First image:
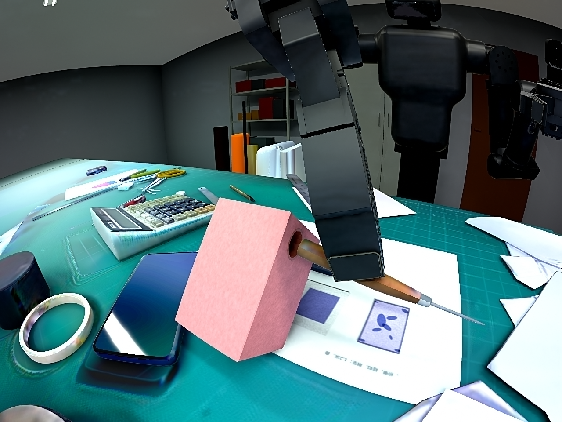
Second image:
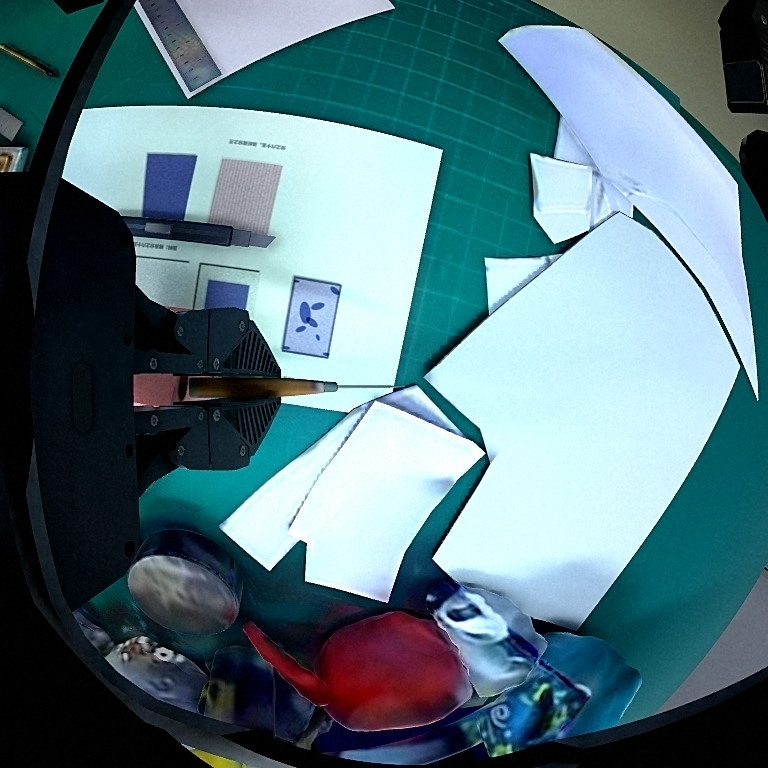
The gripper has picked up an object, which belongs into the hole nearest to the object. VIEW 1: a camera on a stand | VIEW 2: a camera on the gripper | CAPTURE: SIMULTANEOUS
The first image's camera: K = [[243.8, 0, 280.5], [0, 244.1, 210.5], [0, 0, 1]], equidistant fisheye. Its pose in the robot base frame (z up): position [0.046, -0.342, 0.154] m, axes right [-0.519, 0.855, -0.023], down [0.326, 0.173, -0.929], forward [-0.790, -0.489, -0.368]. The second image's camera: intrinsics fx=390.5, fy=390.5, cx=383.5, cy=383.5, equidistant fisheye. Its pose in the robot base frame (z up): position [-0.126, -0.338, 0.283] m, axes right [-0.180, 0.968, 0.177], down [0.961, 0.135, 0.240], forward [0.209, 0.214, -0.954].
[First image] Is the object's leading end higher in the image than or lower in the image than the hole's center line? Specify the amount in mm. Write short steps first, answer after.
Leading end at (300, 246), hole at (295, 244)
Gap along the axis ≈ 3.4 mm
Pushed straight in, it lands at (295, 245)
Its miss has a component of 0.7 px toward the bottom of the picture
Scale that way ≈ 1.68 px/mm
Offset = 0.7 / 1.68 = 0.4 mm
Answer: 0.4 mm lower
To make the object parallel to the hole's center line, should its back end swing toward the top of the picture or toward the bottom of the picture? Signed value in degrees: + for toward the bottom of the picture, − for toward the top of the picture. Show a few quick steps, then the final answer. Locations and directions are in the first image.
Leading end at (300, 246)
50 mm back along its center line: (378, 281)
If it were straight, that would be at (384, 267)
The difference has a component of 15.8 px toward the bottom of the picture
At about 1.84 px/mm, that's 15.8 / 1.84 = 8.6 mm
Its back end leans asin(8.6 / 50) = 10° that way, so its leading end points toward the top of the picture
Answer: -10
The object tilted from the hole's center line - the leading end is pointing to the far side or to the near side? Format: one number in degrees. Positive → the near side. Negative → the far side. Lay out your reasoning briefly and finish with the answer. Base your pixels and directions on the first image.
If it were straight, the object would be seen about 67° from end-on
It's seen about 79° from end-on
Its back end leans 79 - 67 = 12° to the far side, so its leading end points to the near side
Answer: +12
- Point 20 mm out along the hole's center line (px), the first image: (326, 252)
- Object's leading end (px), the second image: (188, 387)
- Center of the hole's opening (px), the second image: (183, 385)
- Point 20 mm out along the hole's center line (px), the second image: (217, 390)
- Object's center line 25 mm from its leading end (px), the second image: (233, 387)
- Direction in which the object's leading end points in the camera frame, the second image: [-0.90, 0.00, -0.43]
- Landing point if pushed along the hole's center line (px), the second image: (183, 386)
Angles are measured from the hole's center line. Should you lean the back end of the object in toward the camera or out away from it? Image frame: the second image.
toward
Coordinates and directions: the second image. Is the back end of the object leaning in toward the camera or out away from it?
away
